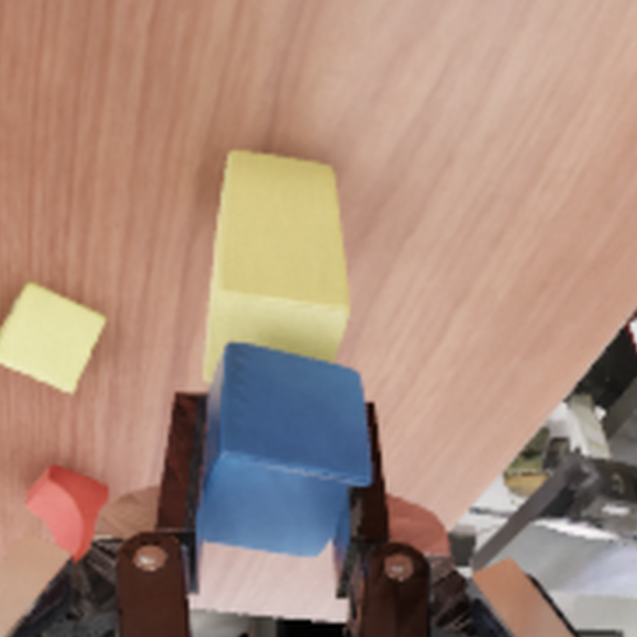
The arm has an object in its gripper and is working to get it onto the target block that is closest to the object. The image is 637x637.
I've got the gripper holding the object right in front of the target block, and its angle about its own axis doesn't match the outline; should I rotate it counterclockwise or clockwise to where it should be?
Rotate it 7.6° counterclockwise.
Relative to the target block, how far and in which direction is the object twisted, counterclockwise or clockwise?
It's twisted 7.6° clockwise.
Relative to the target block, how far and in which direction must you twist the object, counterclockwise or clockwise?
Twist it 7.6° counterclockwise.
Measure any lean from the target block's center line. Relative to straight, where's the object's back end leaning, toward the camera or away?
It's leaning toward the camera.
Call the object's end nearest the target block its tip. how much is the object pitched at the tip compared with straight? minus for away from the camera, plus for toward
-3.4°
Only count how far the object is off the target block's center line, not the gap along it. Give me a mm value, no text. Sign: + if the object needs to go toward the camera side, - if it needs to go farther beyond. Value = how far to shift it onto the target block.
7
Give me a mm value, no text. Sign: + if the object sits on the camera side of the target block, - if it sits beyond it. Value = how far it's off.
-7
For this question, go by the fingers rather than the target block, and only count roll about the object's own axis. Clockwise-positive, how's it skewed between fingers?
+13.6°
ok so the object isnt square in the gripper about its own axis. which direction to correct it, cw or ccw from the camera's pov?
ccw
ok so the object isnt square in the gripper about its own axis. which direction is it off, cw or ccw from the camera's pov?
cw
